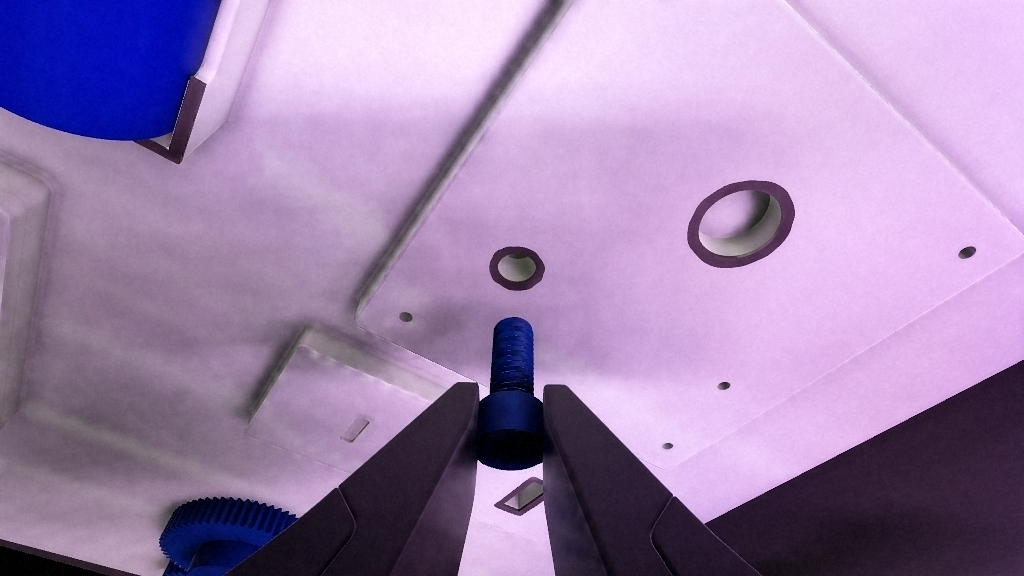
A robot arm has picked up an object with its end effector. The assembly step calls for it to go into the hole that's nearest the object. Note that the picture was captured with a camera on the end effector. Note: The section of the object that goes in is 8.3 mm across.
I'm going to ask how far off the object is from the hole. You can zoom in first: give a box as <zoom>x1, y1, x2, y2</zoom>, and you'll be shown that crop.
<zoom>360, 220, 680, 540</zoom>
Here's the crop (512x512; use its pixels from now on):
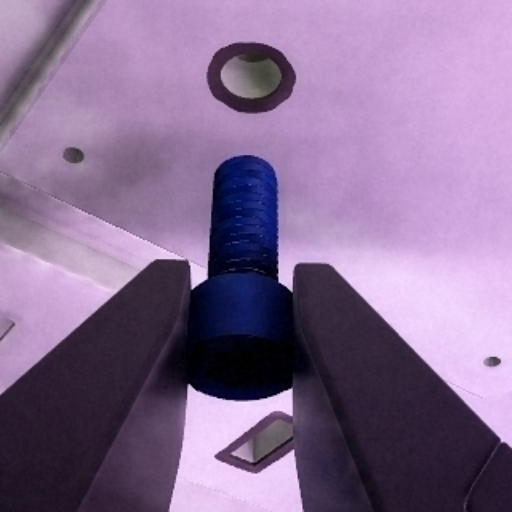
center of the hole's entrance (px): (250,78)
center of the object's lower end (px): (245,178)
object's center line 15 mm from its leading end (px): (242,270)
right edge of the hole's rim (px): (281,79)
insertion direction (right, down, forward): [0.03, -0.63, 0.77]
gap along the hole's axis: 17.9 mm
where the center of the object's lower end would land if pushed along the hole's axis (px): (249,92)
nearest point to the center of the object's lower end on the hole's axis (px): (247,163)
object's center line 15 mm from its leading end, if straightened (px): (241,267)

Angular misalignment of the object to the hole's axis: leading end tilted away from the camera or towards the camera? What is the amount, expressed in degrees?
2° towards

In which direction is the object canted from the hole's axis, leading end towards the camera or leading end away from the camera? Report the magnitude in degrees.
2° towards

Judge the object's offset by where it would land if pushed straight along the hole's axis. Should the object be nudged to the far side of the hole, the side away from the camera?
No

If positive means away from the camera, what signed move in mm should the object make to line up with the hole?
-2.6 mm

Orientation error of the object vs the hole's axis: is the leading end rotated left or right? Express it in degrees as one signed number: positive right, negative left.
-1
